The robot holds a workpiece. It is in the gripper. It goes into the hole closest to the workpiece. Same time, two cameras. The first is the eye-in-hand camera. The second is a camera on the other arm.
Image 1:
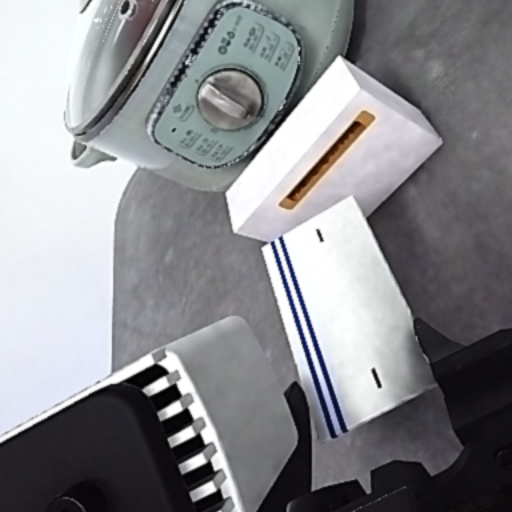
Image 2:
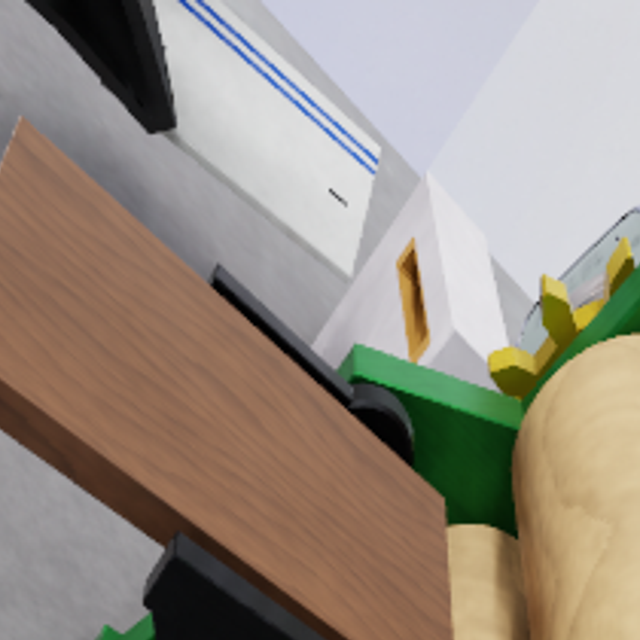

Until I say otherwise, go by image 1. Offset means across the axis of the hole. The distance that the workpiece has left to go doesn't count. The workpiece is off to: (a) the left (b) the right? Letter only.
a
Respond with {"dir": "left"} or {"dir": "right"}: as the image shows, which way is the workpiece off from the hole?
{"dir": "left"}
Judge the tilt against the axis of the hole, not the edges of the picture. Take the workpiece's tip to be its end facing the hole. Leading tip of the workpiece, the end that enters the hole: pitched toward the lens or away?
Toward the lens
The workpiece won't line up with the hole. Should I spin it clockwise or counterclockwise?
Spin it 21° counterclockwise.
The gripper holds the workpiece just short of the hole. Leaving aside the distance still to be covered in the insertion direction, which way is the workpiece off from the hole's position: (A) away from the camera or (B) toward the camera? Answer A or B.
A
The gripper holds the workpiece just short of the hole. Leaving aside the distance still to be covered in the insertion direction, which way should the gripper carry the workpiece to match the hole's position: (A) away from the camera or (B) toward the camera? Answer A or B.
B
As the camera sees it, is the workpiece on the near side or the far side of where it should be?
the far side
